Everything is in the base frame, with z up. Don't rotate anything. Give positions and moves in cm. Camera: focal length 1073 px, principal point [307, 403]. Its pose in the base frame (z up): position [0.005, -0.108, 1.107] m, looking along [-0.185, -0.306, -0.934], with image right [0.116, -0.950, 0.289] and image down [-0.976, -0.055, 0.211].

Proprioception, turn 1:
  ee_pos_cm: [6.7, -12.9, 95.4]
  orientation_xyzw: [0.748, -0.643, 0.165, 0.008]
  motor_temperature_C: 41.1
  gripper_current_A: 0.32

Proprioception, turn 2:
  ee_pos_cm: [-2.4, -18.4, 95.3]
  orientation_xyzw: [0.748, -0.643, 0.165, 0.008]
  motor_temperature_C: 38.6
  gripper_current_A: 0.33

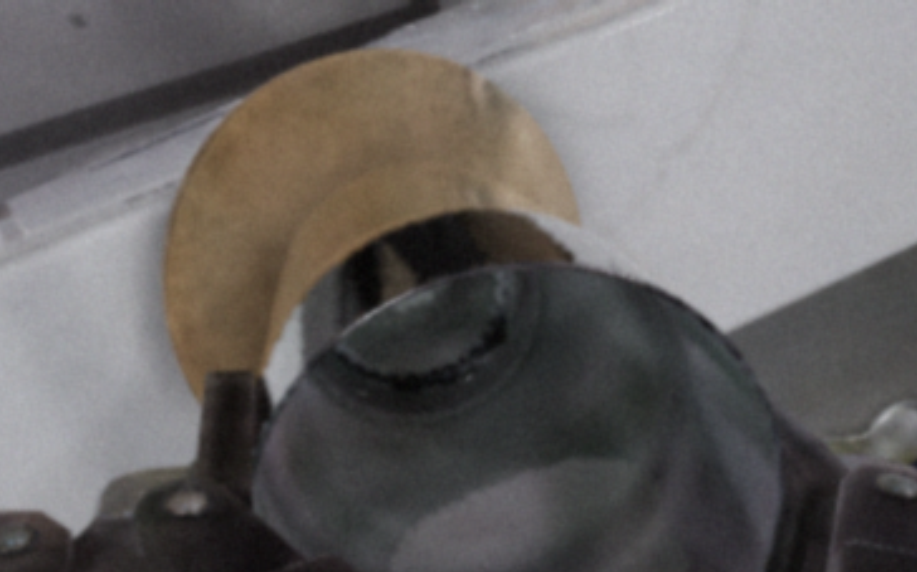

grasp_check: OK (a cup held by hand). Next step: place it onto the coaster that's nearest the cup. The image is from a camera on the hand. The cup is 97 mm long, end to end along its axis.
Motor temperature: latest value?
38.6 C

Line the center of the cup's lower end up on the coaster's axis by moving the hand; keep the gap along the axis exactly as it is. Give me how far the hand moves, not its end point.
[0.1, 0.1, 0.0]

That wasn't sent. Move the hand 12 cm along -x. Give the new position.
[-14.4, -18.4, 95.3]

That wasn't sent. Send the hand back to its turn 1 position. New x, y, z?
[6.7, -12.9, 95.4]
